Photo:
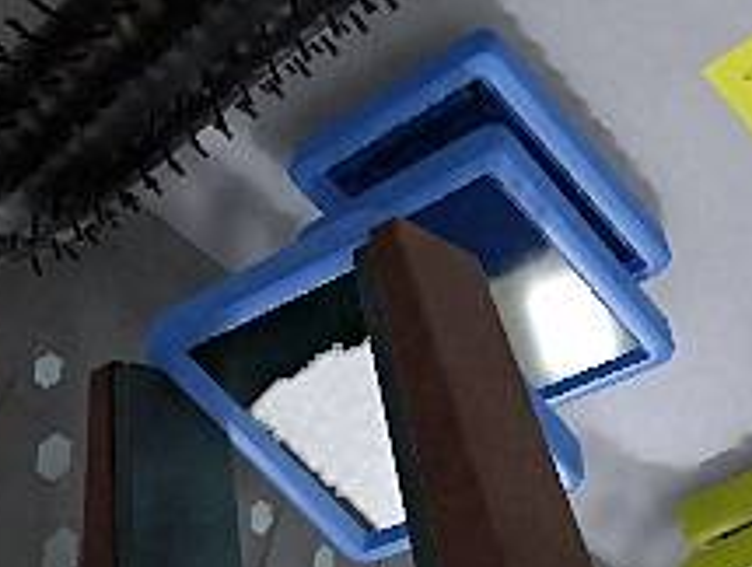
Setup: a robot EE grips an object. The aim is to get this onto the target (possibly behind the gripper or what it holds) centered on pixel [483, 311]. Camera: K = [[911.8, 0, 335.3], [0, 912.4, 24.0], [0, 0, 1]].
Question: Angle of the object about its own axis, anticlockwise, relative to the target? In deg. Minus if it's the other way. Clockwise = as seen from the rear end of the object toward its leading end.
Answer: -0.3

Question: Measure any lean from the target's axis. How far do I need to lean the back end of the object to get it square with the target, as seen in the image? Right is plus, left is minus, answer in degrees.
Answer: 2.2°

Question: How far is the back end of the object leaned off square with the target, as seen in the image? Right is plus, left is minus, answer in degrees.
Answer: -2.2°

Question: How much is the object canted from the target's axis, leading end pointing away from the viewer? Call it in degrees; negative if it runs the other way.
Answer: 2.0

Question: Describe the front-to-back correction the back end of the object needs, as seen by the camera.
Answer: Leaning away from the camera
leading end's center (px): [368, 380]
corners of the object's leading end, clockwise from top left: [149, 315], [376, 196], [588, 446], [361, 526]
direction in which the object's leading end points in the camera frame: [0.14, -0.45, 0.88]

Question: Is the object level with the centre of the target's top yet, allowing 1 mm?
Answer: no
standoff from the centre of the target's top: 16.7 mm
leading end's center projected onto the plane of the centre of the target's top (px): [375, 296]
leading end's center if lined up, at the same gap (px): [488, 398]
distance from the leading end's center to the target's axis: 17.6 mm
